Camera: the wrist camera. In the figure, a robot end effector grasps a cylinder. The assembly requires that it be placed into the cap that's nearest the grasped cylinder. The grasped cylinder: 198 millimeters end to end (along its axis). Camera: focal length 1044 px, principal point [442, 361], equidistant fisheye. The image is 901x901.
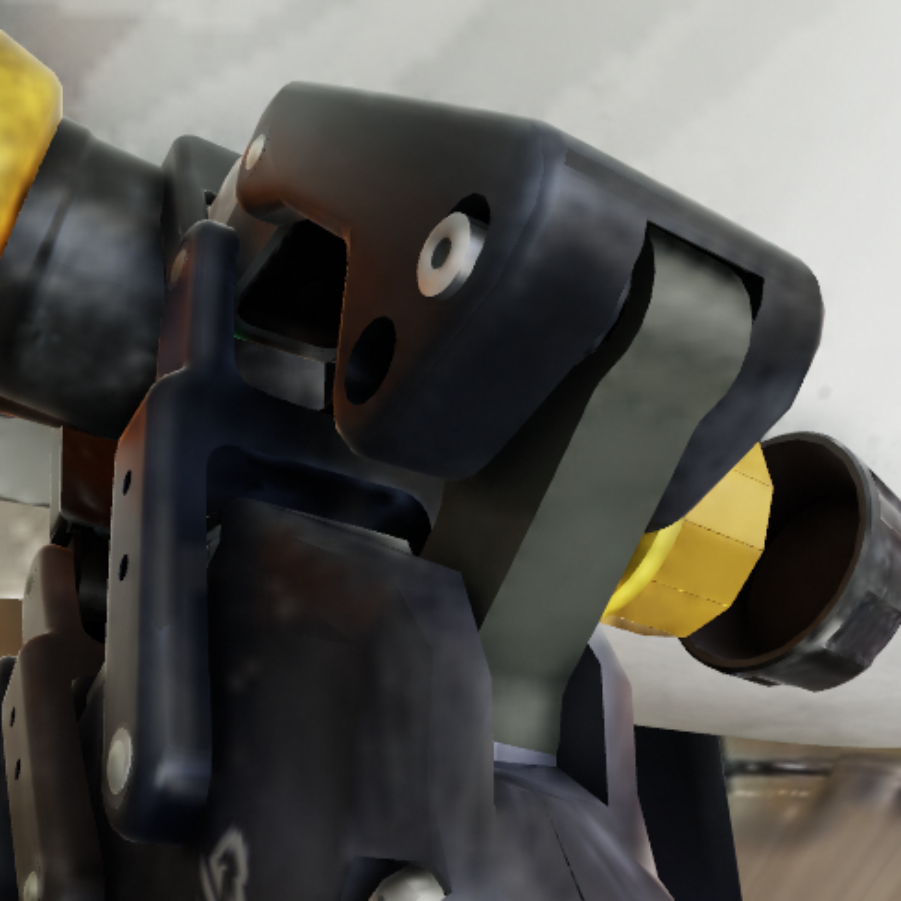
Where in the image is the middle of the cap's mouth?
[761, 546]

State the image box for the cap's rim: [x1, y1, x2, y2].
[674, 440, 858, 659]

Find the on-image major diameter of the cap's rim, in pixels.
235 px

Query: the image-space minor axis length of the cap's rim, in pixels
161 px

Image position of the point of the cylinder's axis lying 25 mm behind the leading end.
[589, 488]

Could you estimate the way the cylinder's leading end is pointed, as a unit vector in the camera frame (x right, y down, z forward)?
[0.84, 0.36, 0.41]

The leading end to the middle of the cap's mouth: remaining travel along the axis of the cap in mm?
13.6 mm

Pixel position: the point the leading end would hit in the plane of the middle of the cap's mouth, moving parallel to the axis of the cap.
[729, 552]

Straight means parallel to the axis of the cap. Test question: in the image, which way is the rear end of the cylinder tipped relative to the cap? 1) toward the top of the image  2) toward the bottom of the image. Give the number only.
2

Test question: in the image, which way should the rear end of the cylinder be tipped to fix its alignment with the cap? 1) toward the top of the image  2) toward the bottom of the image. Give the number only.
1

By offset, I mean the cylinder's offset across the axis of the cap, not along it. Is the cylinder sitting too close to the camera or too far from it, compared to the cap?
Too far

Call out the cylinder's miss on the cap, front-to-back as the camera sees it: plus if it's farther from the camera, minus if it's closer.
+7.6 mm

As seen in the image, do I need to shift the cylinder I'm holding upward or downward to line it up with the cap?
upward

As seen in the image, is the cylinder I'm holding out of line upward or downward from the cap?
downward
